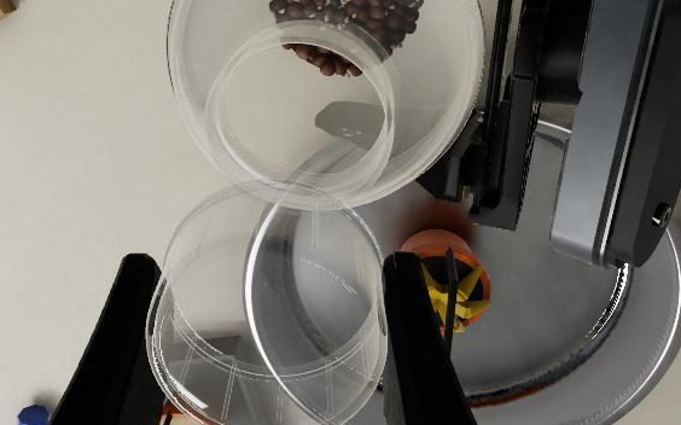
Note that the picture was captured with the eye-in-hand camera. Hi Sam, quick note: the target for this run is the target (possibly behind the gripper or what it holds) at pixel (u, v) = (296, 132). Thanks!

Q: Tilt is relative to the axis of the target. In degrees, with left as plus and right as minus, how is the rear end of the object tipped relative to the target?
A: -4°

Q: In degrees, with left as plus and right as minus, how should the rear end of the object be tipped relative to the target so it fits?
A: +4°

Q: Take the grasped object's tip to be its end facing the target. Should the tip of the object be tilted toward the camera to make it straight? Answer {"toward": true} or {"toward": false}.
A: {"toward": true}

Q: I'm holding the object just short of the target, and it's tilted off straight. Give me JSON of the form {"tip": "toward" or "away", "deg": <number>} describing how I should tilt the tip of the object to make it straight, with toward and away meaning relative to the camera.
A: {"tip": "toward", "deg": 6}

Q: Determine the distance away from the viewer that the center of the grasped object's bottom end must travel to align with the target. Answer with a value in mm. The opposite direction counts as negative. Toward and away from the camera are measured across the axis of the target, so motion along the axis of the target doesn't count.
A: -28

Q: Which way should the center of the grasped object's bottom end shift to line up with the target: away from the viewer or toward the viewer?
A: Toward

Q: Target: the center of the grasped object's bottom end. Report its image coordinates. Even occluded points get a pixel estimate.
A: (273, 281)

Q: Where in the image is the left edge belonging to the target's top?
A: (204, 105)

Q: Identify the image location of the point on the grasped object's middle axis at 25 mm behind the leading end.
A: (264, 352)

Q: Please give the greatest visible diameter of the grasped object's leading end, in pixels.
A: 222 px

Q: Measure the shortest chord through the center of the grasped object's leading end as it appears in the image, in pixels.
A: 195 px

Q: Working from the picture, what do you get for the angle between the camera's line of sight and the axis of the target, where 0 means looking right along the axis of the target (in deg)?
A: 22°

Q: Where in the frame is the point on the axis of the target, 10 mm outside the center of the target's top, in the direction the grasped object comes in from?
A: (290, 150)

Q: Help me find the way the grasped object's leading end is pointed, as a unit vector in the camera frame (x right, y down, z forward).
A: [0.06, -0.37, 0.93]

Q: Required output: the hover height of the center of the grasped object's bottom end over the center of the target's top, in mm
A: 16 mm

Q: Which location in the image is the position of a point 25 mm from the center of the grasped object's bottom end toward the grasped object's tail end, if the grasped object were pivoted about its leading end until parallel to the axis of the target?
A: (251, 361)

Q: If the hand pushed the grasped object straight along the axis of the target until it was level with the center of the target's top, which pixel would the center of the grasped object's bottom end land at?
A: (284, 243)
